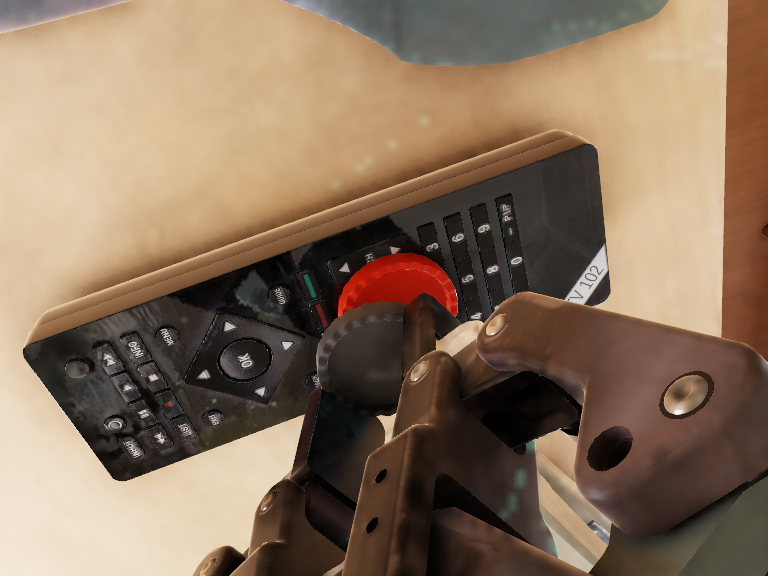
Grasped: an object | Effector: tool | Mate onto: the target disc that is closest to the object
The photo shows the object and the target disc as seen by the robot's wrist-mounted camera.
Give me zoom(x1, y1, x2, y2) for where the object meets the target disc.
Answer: zoom(180, 190, 530, 540)
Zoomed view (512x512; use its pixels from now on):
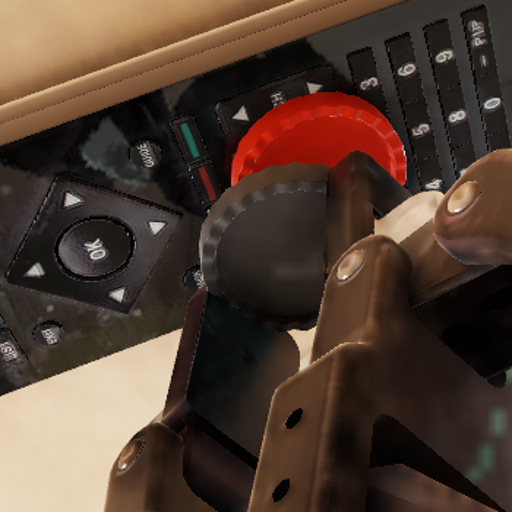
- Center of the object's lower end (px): (292, 238)
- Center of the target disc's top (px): (323, 184)
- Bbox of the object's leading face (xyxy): [199, 160, 383, 309]
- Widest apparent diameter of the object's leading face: 186 px
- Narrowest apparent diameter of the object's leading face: 147 px
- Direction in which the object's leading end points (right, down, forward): [-0.12, -0.53, 0.84]
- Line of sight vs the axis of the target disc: 36.4°
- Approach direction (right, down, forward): [-0.23, -0.50, 0.83]
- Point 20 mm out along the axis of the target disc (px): (353, 247)
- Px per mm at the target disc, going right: 5.3
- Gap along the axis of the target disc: 11.4 mm
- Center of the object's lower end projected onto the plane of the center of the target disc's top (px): (278, 203)
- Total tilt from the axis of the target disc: 7.0°
